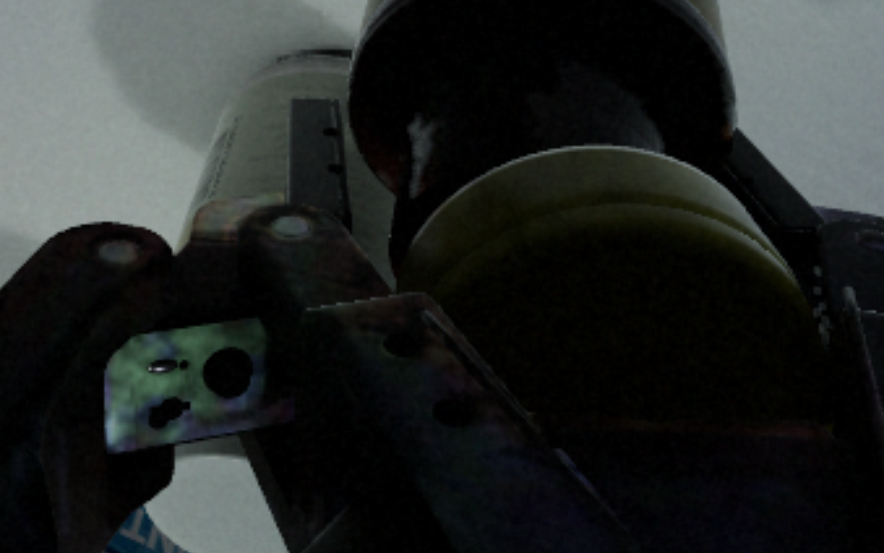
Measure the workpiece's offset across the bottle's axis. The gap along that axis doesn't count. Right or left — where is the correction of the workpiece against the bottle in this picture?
Left
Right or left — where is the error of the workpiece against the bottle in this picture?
Right
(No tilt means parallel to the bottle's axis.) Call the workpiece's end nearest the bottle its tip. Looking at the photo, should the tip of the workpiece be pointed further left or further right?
It should be pointed further right.
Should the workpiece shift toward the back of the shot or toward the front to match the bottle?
Toward the back
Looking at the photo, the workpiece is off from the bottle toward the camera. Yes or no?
Yes
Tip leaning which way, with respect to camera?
Away from the camera.
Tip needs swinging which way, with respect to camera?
Toward the camera.
